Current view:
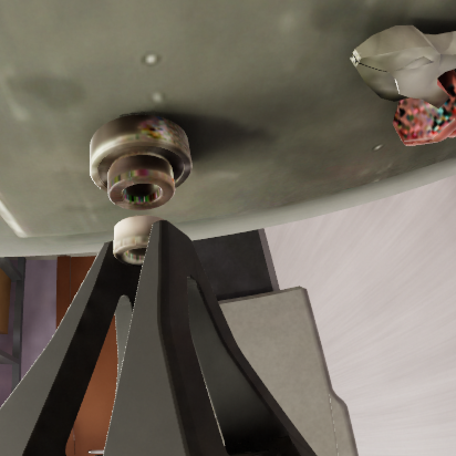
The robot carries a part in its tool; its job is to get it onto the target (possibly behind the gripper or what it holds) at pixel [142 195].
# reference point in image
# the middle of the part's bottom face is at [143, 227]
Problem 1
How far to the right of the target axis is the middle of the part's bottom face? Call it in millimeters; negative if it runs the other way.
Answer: -0.3
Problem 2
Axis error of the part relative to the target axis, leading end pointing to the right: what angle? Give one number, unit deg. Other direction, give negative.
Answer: 3.8
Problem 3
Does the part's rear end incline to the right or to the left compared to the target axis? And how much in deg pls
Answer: 3.8° left
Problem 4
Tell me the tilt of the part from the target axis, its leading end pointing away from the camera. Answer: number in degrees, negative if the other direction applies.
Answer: 1.1
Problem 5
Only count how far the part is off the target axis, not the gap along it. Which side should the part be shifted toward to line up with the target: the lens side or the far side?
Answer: the lens side
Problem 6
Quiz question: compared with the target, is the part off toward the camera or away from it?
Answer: Away from it
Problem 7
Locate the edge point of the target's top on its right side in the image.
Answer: [176, 192]
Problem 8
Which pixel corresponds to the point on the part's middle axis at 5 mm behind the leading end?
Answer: [143, 243]
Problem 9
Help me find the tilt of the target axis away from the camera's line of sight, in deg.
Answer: 58.7
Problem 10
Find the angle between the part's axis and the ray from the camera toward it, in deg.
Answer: 62.0
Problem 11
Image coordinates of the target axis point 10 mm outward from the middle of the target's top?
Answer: [144, 226]
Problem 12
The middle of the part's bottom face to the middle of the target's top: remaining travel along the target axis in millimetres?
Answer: 8.8 mm
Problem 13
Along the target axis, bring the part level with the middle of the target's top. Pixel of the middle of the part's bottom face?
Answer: [141, 200]
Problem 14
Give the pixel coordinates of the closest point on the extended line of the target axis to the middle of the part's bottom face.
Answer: [144, 222]
